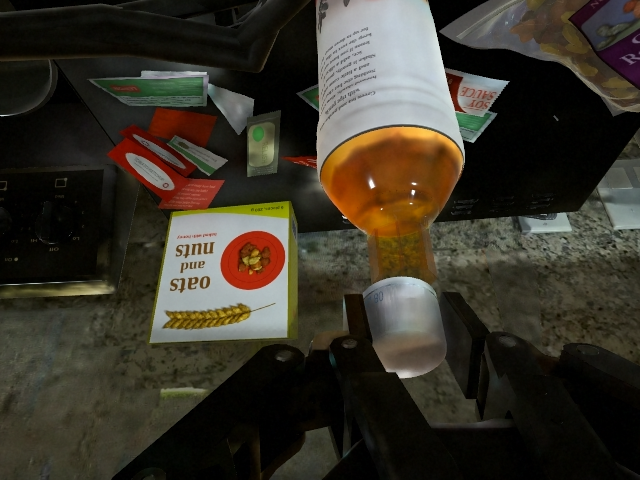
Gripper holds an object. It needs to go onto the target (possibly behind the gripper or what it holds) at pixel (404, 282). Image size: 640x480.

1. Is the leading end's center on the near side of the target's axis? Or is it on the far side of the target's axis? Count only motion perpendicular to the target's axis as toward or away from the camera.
far side
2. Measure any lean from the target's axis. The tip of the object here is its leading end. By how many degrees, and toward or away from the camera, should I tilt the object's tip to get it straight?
19 degrees, toward the camera.
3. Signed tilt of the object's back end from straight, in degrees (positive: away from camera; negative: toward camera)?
-19°
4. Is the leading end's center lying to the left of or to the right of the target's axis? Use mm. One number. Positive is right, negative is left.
-4
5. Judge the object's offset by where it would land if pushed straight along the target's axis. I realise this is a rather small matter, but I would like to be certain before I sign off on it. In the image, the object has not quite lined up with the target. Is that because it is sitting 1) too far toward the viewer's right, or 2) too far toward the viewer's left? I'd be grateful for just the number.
2
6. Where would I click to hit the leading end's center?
(397, 303)
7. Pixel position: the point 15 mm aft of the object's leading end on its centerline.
(402, 334)
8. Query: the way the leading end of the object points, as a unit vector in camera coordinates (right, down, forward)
[0.02, -0.65, 0.76]
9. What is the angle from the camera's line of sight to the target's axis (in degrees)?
66
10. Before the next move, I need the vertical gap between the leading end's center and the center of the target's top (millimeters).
7
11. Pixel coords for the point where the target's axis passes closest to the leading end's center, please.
(406, 299)
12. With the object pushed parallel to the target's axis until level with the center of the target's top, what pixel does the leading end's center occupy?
(395, 286)
